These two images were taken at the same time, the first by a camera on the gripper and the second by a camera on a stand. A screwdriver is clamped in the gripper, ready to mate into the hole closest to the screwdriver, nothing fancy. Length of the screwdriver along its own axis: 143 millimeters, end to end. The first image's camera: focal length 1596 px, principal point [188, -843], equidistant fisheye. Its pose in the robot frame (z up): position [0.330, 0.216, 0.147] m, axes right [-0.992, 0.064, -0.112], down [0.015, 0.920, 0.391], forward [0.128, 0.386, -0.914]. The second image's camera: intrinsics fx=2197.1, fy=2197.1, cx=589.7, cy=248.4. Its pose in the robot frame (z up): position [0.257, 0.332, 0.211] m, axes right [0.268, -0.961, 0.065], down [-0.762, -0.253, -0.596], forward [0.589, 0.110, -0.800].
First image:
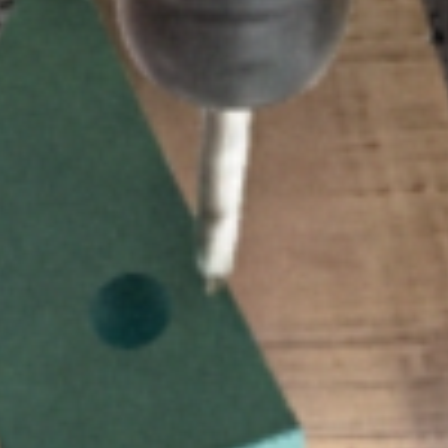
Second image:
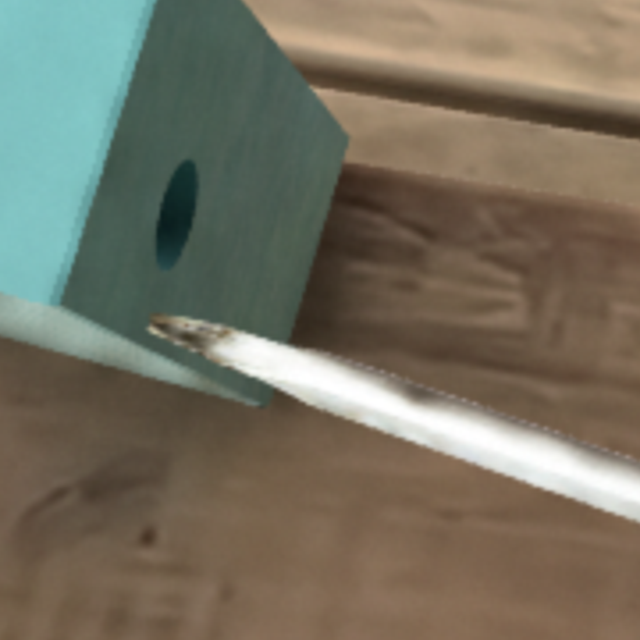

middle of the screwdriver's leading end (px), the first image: [211, 291]
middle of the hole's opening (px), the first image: [131, 310]
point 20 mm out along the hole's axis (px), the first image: [112, 229]
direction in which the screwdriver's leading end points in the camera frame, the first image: [-0.03, 0.91, 0.41]
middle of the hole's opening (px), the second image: [176, 215]
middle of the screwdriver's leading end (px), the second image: [149, 320]
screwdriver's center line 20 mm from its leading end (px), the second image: [377, 401]
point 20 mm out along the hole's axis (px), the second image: [410, 278]
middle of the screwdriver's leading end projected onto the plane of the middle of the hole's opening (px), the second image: [139, 317]
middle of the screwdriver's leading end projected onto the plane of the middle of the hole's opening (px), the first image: [212, 294]
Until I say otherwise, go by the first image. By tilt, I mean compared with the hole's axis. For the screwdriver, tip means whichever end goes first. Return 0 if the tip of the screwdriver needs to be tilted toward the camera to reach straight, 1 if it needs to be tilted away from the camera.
0
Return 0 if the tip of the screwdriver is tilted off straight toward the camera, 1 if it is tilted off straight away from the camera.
1
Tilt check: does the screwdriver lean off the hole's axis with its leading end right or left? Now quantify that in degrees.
5 degrees left
